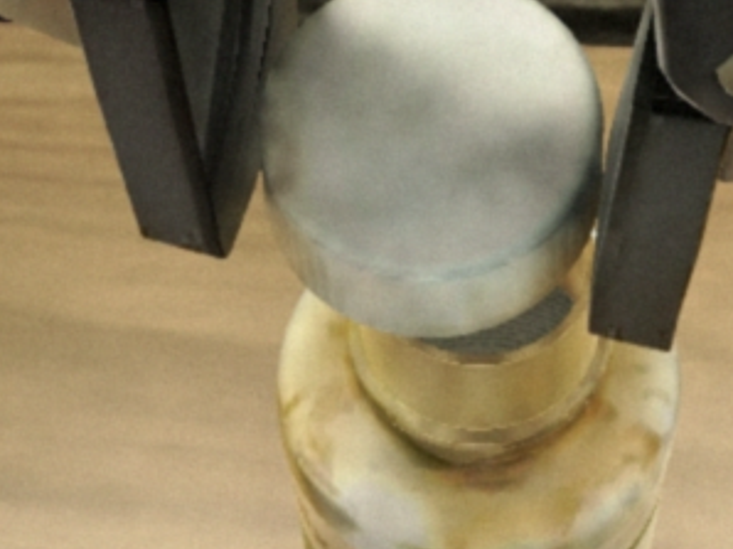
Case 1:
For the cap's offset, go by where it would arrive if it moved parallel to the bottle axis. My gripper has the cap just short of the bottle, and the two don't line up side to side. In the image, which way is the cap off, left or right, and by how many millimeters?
Left, 4.1 mm
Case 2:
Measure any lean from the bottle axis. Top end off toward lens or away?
toward
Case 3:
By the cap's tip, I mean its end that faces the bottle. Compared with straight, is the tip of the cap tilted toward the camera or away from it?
The tip is tilted 11° away from the camera.
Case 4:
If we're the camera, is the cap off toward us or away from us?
toward us
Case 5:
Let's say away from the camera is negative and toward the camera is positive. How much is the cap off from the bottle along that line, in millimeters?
+6.2 mm
